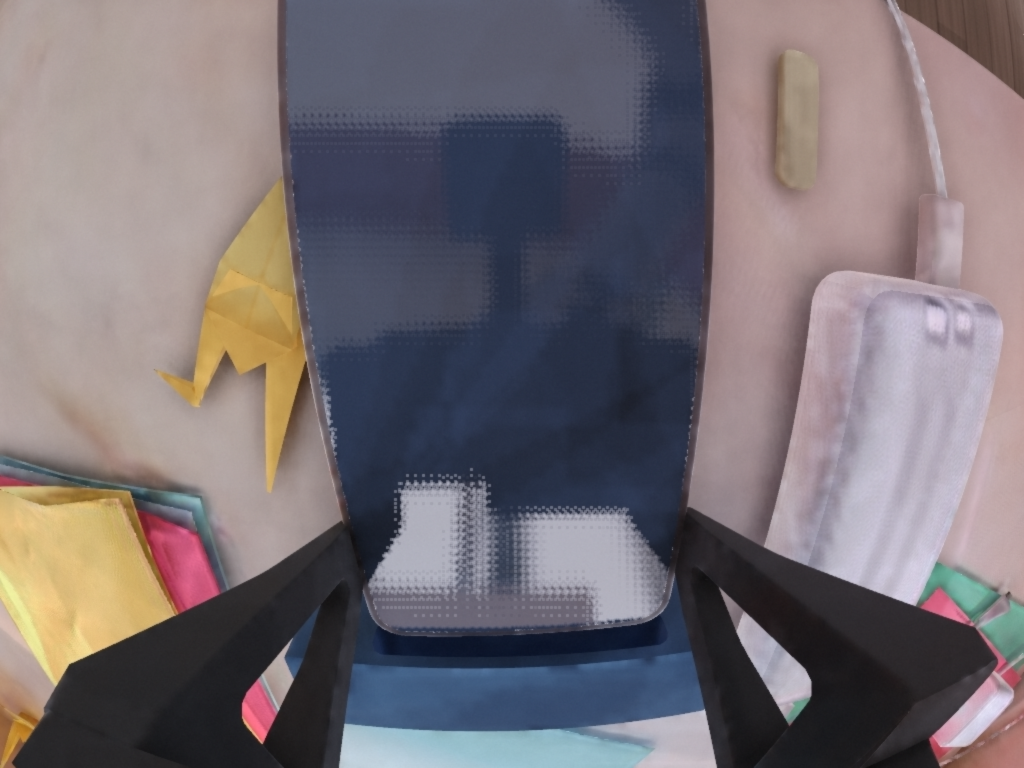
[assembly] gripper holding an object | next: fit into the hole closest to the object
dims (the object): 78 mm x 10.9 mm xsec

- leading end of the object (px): (520, 624)
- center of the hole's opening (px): (520, 638)
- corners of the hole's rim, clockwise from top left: (378, 620), (659, 611), (671, 643), (369, 653)
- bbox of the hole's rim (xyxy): [369, 611, 671, 653]
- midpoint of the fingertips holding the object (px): (518, 537)
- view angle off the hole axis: 43 degrees
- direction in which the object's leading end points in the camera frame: [0.04, 0.93, 0.37]
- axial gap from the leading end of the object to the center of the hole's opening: 0.4 cm
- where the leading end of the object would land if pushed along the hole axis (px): (520, 633)
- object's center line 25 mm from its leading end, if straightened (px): (518, 551)
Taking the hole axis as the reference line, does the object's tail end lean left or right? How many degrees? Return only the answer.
1 degree left
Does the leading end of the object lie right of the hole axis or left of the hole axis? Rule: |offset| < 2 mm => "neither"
neither
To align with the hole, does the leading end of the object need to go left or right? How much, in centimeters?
0.0 cm
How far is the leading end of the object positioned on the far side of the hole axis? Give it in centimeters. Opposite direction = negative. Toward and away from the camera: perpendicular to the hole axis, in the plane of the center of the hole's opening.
0.2
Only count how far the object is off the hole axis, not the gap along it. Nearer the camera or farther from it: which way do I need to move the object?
Nearer the camera.
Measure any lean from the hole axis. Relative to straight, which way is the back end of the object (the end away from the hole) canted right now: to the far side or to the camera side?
Camera side
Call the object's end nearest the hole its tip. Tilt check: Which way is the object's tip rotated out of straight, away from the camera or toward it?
The tip is rotated 4° away from the camera.
